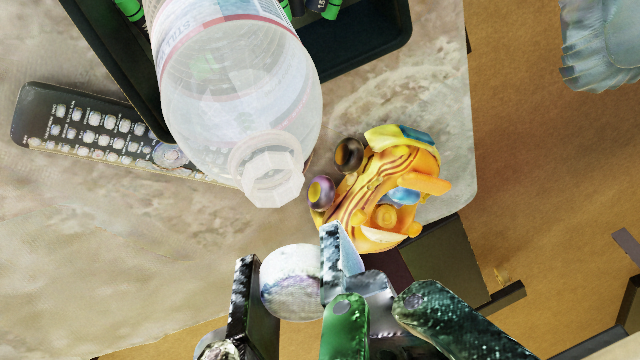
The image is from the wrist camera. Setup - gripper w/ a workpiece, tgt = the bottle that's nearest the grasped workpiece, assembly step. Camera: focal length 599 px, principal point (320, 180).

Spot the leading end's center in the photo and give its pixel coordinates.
(300, 272)

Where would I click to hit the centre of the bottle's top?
(275, 187)

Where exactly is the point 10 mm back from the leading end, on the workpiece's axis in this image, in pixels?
(301, 295)

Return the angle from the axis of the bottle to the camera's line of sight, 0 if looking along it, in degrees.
47

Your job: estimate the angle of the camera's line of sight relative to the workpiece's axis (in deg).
47

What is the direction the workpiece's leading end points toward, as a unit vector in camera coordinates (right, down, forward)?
[-0.06, -0.61, 0.79]

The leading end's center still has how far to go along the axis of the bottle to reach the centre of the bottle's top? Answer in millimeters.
31.2 mm

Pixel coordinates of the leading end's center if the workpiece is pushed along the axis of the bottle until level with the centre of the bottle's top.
(276, 205)

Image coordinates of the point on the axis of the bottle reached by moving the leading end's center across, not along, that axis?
(300, 255)

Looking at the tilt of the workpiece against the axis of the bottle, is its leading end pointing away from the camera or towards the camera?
Away

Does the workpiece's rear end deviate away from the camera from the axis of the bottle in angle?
No

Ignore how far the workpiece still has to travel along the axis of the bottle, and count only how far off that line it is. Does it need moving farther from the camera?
No.

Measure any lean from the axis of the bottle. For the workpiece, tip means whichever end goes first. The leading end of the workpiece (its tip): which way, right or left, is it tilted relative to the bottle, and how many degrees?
Right, 12°
